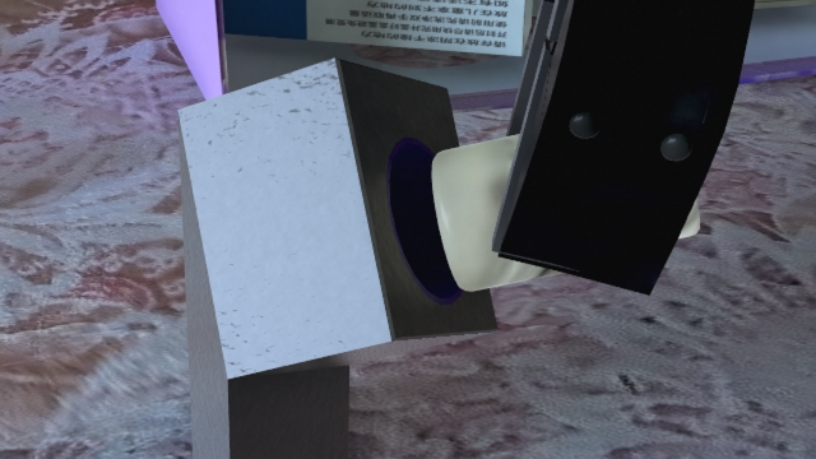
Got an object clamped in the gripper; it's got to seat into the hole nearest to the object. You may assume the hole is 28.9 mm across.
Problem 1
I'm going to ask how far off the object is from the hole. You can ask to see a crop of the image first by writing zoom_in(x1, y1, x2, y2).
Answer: zoom_in(320, 110, 620, 410)
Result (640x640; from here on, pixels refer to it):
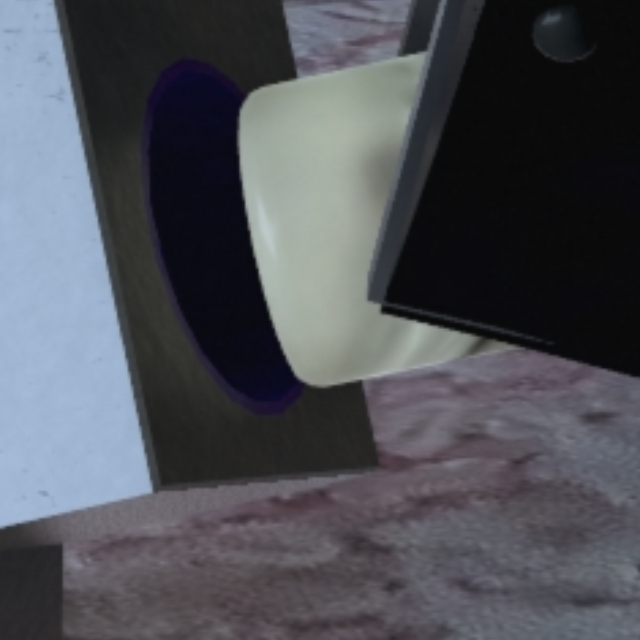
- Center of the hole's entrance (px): (232, 236)
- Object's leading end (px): (270, 241)
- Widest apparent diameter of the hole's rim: 342 px
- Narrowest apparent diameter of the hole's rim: 140 px
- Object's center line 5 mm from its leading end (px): (328, 229)
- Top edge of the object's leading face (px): (239, 93)
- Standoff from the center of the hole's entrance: 3.8 mm
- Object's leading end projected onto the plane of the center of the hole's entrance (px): (230, 252)
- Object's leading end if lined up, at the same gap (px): (272, 225)

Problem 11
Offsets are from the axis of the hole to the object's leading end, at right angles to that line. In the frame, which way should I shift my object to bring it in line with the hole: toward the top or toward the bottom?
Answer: top

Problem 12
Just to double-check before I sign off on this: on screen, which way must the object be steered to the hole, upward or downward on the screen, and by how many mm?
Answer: Upward, 1.3 mm

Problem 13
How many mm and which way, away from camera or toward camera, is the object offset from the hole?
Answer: 1.3 mm toward the camera.

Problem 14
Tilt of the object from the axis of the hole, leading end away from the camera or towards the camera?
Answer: Towards

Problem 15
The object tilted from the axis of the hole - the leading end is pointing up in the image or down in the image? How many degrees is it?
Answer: 3.1° up

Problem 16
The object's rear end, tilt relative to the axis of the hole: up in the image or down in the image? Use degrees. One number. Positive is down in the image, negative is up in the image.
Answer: 3.1
